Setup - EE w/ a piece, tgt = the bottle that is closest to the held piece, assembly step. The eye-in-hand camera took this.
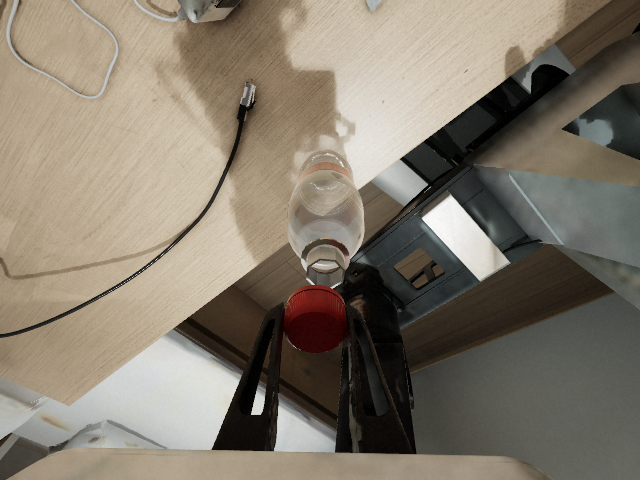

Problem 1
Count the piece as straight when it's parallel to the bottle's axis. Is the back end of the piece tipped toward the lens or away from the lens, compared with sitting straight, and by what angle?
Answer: Toward the lens, 4°
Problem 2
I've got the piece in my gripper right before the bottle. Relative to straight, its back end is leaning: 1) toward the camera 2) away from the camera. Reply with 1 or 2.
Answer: 1
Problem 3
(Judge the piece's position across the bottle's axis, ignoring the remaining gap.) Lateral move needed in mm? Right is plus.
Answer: 4.9 mm
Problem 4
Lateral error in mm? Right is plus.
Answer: -4.9 mm
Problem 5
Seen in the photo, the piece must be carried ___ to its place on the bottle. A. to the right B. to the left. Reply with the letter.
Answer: A
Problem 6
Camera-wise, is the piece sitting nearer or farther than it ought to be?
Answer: nearer
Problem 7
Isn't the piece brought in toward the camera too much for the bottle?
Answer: Yes
